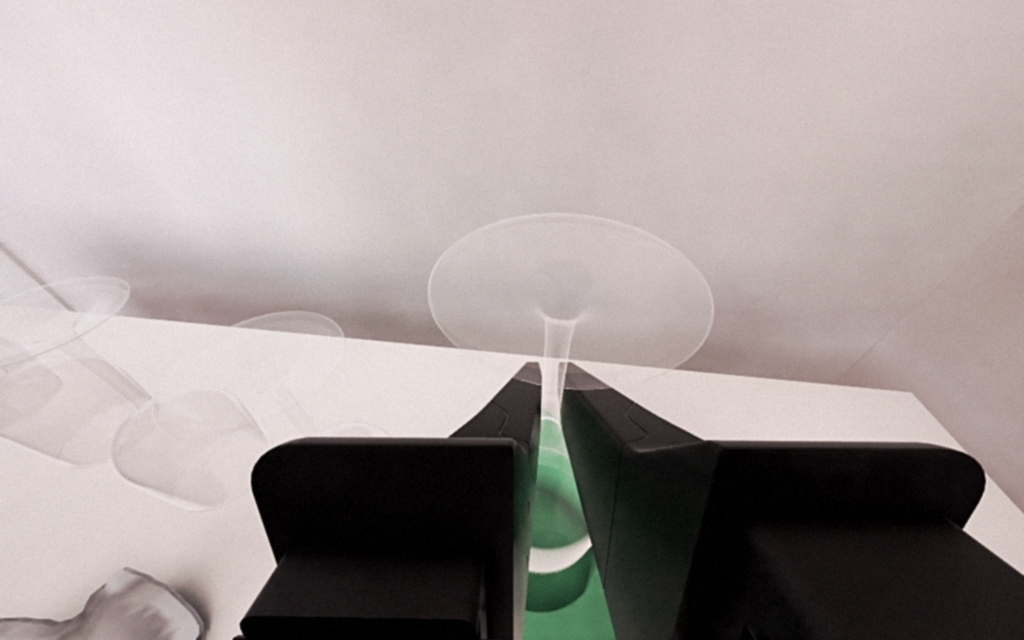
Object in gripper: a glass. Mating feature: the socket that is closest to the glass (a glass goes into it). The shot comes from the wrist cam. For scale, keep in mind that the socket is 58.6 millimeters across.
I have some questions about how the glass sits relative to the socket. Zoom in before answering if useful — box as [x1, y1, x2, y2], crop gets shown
[250, 100, 790, 640]
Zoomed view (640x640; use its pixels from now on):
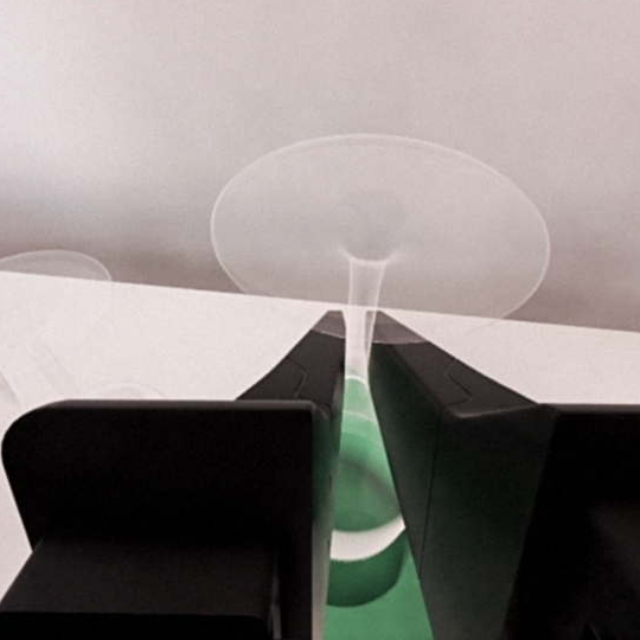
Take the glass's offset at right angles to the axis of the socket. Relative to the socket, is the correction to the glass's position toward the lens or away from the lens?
Toward the lens
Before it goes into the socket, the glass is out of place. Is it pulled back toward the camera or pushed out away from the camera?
Pushed out
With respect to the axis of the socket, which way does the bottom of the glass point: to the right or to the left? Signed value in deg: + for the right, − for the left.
0
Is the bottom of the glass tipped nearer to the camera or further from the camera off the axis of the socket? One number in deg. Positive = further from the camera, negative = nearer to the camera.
1
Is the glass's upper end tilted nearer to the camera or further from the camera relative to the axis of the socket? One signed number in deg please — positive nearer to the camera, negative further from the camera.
1
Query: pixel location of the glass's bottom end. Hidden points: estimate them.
(342, 478)
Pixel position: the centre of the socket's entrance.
(339, 507)
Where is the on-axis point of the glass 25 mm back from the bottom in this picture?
(345, 453)
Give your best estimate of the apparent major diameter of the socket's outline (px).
176 px
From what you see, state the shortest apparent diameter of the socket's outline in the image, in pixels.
152 px
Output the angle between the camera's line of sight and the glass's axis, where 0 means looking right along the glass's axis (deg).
19°
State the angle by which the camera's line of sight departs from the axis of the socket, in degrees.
17°
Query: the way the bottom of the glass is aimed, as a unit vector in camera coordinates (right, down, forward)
[0.01, 0.73, 0.68]
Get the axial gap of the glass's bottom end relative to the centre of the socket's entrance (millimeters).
1.9 mm
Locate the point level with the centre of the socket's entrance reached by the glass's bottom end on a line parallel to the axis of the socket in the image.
(341, 480)
